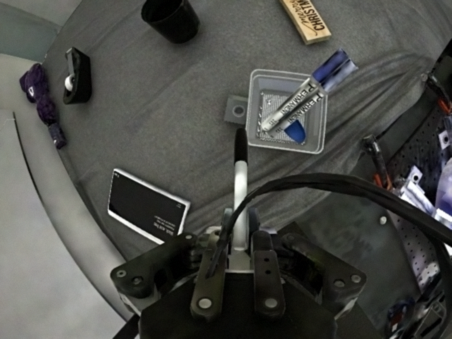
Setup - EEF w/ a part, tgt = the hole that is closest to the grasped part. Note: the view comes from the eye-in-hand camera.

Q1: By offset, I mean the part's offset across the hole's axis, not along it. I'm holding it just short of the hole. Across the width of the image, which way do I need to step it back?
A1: To the left.
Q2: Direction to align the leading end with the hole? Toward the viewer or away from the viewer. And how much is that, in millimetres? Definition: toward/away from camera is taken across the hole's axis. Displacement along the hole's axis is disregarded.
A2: Toward, 2.3 mm
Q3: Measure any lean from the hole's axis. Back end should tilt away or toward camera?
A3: toward
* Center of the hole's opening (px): (238, 111)
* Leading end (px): (241, 131)
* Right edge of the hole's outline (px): (244, 111)
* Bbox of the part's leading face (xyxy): [235, 127, 246, 135]
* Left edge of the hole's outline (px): (233, 111)
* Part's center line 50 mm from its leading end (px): (241, 163)
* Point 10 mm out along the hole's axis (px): (238, 112)
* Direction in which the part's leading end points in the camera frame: [0.06, -0.77, 0.64]
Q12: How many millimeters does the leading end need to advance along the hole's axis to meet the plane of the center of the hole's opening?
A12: Unclear from this far: roughly 75 to 107 mm. A closer look would settle it.
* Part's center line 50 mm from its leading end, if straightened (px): (241, 150)
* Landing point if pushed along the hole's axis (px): (240, 112)
